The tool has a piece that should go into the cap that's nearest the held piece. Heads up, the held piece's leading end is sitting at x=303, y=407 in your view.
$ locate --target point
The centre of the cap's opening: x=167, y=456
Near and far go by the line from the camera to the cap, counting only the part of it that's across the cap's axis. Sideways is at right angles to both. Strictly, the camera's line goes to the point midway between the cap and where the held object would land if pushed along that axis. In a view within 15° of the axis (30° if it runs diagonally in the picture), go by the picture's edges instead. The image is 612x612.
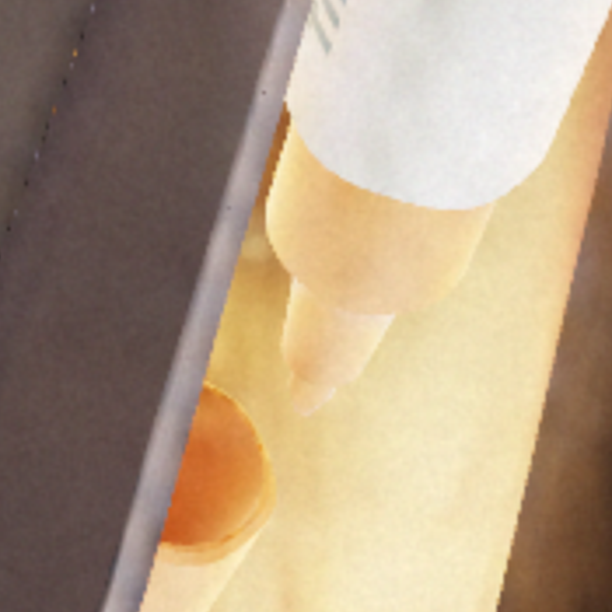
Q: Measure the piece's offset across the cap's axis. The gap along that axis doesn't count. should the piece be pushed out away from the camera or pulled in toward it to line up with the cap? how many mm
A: pulled in toward the camera, 3.6 mm
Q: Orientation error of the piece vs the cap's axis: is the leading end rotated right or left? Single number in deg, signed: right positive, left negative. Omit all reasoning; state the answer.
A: 8
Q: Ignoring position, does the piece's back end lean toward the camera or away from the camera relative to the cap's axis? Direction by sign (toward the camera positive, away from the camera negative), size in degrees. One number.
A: 6
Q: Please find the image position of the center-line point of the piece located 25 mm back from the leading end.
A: x=420, y=91
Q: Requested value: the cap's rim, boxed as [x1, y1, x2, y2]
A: [67, 371, 264, 546]
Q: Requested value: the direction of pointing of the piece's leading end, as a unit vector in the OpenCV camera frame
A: [-0.27, 0.68, 0.69]
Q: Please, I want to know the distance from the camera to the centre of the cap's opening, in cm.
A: 12.5 cm
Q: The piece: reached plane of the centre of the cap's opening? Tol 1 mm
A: No
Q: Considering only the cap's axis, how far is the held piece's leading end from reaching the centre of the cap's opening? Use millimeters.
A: 4.7 mm
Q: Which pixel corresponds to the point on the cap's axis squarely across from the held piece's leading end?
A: x=198, y=404
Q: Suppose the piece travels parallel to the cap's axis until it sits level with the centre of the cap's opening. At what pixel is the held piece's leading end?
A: x=270, y=458
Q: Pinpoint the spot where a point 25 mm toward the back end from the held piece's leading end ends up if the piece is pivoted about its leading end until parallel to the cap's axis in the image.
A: x=506, y=93
